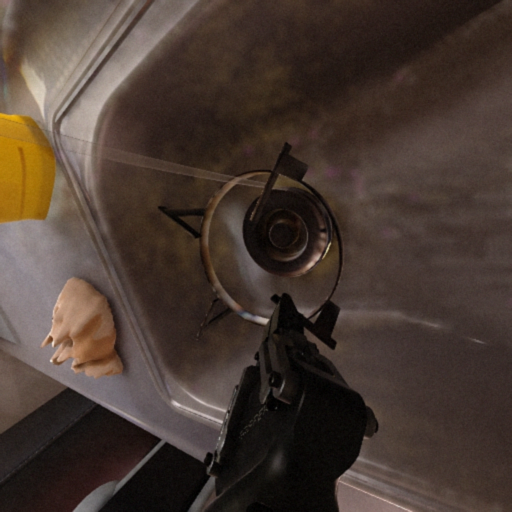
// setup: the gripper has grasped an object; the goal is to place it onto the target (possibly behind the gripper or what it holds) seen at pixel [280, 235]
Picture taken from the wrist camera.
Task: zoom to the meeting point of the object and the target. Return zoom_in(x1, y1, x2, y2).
zoom_in(120, 120, 350, 350)
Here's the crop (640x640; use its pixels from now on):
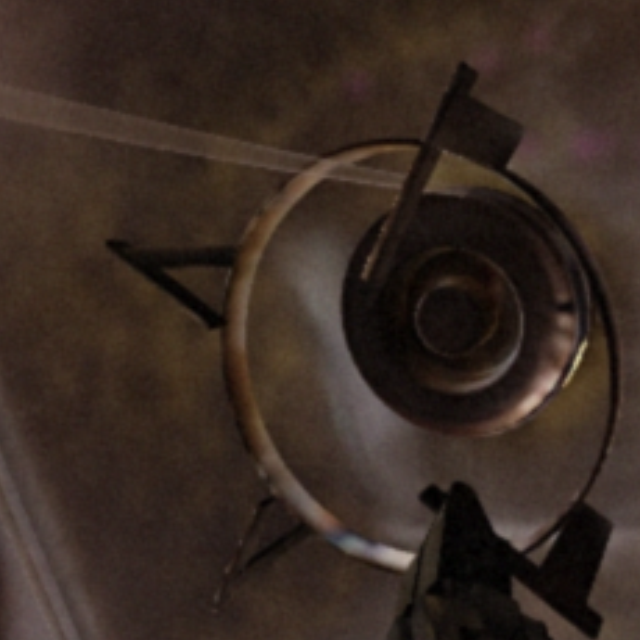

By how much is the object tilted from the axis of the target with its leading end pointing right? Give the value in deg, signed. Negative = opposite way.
2

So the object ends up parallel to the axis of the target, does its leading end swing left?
yes

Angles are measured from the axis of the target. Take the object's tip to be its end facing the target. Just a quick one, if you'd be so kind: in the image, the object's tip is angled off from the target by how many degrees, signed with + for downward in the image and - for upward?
+5°
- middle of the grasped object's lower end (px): [398, 367]
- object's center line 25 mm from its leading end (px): [369, 379]
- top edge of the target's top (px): [450, 220]
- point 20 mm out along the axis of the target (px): [432, 331]

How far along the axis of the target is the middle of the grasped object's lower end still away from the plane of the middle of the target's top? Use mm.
Can't tell exactly from this far: probably 60 to 93 mm. A closer look would help.
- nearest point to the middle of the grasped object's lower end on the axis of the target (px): [381, 362]
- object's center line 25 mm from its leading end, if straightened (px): [371, 385]
